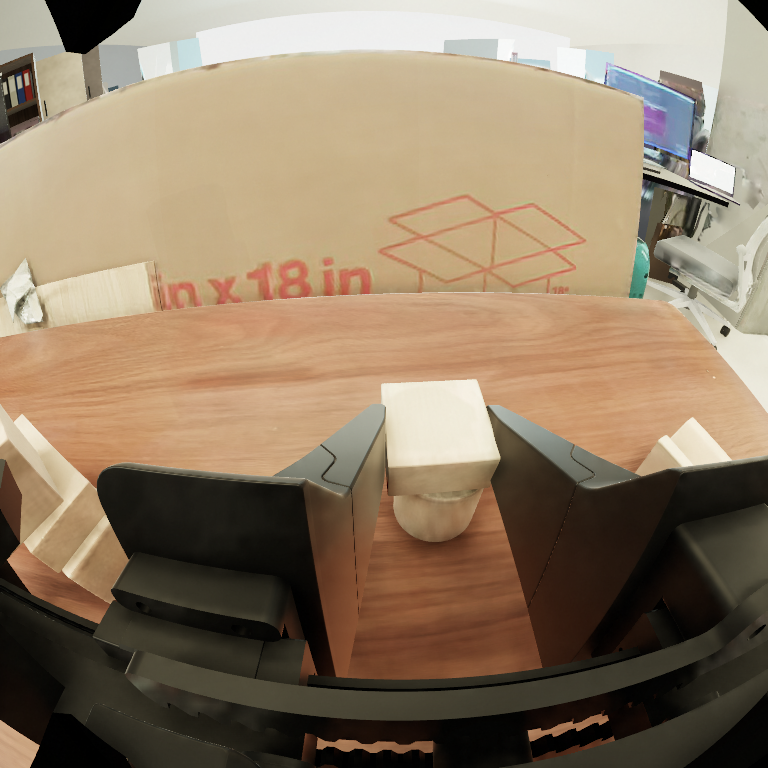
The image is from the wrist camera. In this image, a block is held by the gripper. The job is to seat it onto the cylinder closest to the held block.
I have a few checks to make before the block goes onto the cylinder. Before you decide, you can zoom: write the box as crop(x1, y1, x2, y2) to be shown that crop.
crop(350, 370, 540, 560)
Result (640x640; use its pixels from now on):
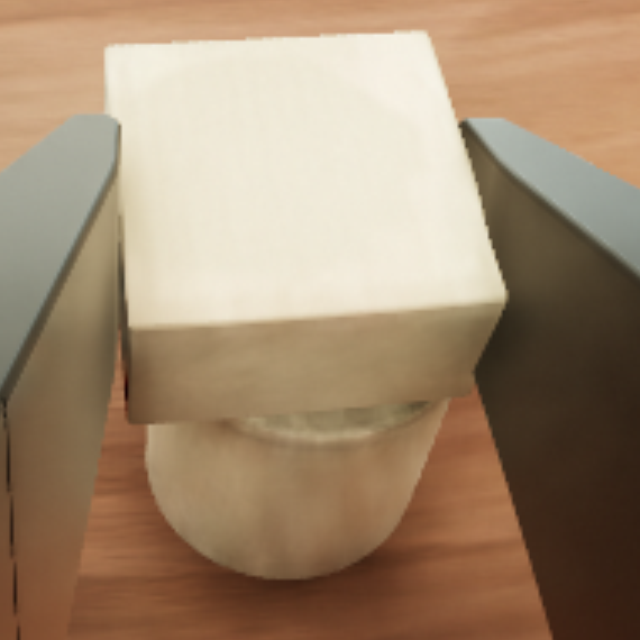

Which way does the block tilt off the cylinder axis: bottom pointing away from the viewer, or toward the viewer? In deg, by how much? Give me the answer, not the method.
Away, 1.4°

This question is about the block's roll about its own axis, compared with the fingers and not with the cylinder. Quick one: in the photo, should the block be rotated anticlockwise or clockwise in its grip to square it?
It should be rotated clockwise in its grip.

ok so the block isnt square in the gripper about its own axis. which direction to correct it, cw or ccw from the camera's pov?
cw

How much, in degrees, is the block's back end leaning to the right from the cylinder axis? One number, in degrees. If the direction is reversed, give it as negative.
-0.2
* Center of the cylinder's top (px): [316, 296]
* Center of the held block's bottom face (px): [279, 272]
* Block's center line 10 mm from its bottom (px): [290, 201]
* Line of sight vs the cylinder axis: 37.1°
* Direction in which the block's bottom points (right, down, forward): [0.00, 0.72, 0.70]
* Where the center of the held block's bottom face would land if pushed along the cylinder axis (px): [276, 286]
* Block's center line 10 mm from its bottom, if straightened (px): [291, 199]
